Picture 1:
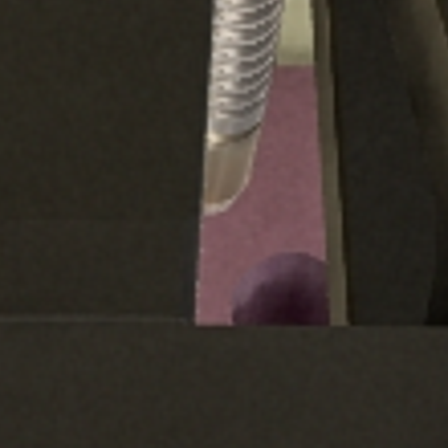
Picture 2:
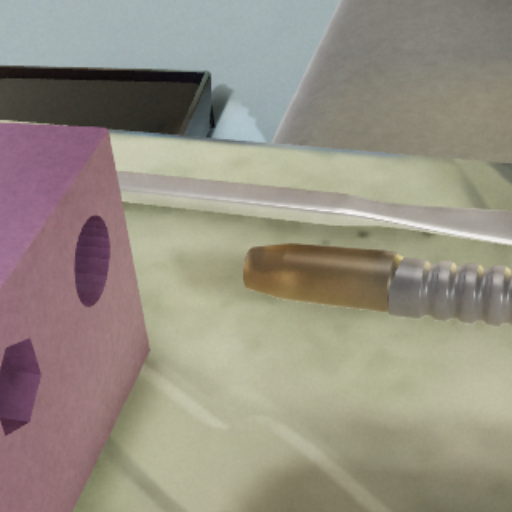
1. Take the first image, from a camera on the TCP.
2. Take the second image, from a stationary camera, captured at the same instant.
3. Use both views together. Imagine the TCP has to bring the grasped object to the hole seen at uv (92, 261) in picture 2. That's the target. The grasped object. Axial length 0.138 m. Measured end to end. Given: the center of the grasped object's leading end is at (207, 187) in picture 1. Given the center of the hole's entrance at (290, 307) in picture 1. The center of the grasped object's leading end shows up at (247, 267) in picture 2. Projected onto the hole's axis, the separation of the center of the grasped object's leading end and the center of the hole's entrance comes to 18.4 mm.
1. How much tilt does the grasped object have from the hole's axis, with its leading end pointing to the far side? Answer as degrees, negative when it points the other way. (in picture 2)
1
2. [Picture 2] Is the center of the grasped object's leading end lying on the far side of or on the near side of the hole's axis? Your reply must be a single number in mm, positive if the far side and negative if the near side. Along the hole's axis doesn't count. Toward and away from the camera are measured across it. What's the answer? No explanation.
10.5
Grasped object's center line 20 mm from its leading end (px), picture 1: (220, 102)
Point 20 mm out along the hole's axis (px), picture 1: (305, 234)
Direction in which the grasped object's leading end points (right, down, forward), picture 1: [-0.08, 0.44, 0.90]
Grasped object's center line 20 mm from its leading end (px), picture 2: (395, 281)
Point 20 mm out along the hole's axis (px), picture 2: (239, 275)
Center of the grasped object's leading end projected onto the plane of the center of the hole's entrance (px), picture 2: (122, 256)
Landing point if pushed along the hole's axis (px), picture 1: (199, 256)
